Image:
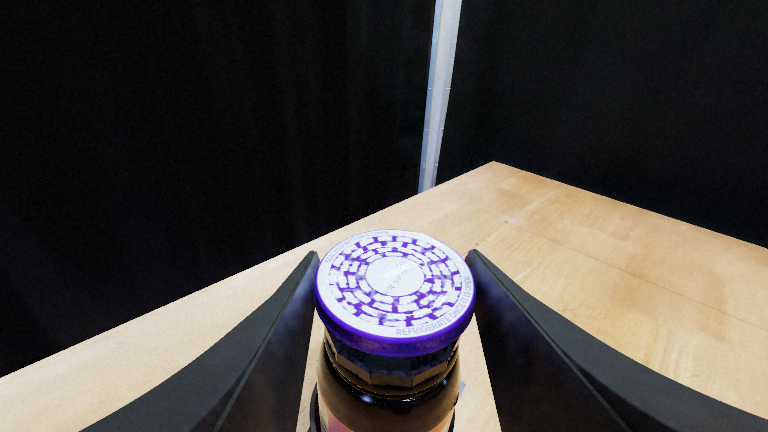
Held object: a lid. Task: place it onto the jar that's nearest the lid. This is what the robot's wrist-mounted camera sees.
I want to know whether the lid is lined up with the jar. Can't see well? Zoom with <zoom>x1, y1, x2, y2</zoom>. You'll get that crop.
<zoom>260, 152, 540, 432</zoom>
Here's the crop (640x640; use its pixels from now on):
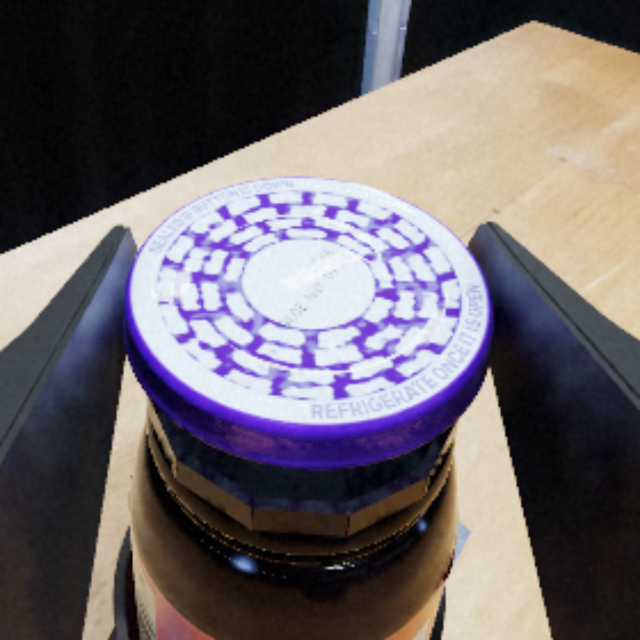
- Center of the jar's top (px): (304, 369)
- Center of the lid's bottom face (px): (306, 309)
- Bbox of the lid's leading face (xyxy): [123, 203, 490, 472]
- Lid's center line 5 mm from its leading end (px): (308, 289)
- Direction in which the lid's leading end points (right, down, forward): [-0.03, 0.85, 0.52]
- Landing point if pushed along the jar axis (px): (301, 367)
